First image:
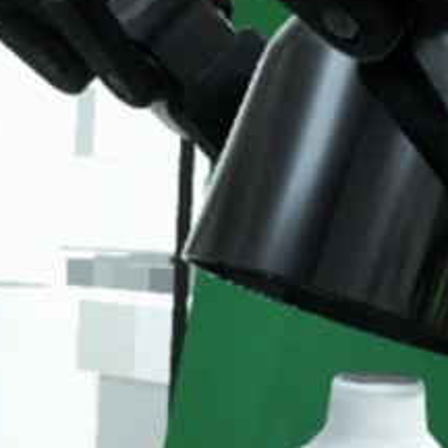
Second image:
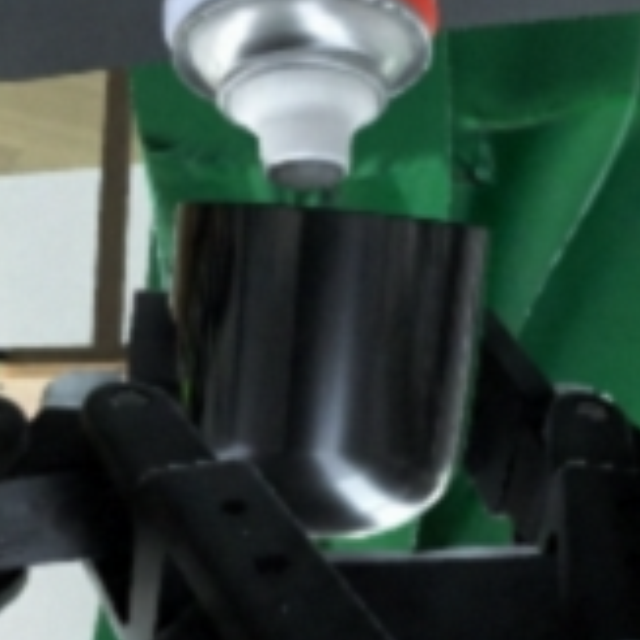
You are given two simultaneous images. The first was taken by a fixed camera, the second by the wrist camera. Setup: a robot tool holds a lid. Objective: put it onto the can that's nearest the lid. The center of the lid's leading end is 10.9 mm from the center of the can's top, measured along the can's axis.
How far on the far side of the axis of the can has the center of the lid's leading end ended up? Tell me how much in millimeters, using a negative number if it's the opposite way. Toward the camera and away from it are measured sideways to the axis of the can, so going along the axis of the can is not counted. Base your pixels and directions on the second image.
-6.8
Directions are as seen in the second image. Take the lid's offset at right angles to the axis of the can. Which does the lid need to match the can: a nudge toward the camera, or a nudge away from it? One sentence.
It needs a nudge away from the camera.
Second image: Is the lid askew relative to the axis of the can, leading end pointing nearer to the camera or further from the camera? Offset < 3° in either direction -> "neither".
nearer
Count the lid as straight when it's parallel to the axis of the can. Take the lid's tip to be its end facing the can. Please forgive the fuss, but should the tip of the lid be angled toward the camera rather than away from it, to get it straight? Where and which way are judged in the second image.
No
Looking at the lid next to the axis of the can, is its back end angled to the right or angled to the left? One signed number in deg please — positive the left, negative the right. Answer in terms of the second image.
7
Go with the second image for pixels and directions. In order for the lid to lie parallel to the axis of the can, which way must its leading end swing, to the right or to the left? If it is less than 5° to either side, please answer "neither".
left
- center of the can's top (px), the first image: [378, 377]
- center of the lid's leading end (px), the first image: [335, 312]
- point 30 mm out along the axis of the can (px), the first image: [386, 200]
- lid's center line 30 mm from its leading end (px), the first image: [392, 148]
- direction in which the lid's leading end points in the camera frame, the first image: [-0.32, 0.93, -0.17]
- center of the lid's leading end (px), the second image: [334, 218]
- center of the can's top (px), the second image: [306, 175]
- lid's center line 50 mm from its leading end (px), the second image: [303, 507]
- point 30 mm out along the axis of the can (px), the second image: [310, 338]
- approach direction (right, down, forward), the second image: [0.02, -0.93, 0.36]
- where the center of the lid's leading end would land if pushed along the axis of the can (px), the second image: [332, 159]
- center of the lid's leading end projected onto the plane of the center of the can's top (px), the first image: [332, 377]
